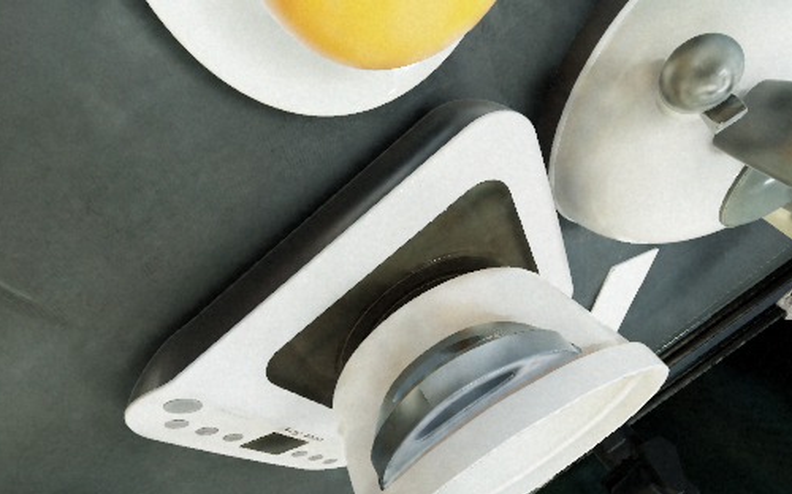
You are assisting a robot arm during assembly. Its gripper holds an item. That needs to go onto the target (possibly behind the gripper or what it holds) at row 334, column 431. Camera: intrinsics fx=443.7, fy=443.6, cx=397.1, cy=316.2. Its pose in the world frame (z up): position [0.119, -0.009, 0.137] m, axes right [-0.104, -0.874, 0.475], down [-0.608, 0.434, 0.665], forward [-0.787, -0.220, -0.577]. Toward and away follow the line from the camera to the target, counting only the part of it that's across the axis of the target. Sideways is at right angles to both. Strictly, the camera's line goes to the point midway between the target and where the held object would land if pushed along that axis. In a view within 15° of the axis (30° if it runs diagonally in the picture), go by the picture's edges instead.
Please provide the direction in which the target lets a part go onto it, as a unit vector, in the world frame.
[0.00, 0.00, -1.00]
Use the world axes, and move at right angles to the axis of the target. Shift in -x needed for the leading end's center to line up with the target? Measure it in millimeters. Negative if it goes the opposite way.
5
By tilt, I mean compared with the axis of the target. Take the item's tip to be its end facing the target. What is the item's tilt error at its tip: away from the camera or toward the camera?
The tip is off by 3° toward the camera.
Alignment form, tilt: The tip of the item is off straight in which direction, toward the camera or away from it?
The tip is off straight by 3° toward the camera.
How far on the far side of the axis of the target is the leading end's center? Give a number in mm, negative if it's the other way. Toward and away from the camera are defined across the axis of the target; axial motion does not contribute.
-6
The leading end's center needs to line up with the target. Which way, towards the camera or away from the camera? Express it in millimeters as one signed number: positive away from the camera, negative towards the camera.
6
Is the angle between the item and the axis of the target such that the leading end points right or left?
right
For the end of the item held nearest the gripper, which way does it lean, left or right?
left
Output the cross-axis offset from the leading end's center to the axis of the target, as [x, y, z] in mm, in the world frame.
[-5.4, -3.5, 0.0]
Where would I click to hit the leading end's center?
(439, 351)
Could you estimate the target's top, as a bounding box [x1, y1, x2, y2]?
[169, 80, 579, 456]
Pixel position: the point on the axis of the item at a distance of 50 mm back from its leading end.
(509, 454)
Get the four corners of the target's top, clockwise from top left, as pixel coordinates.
(169, 389), (528, 80), (579, 303), (385, 456)
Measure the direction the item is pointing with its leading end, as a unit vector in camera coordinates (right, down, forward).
[-0.46, -0.71, 0.53]
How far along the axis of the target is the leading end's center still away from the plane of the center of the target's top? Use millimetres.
13 mm
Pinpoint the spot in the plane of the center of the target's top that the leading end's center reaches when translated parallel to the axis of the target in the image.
(424, 330)
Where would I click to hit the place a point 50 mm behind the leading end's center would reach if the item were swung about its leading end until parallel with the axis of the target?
(513, 450)
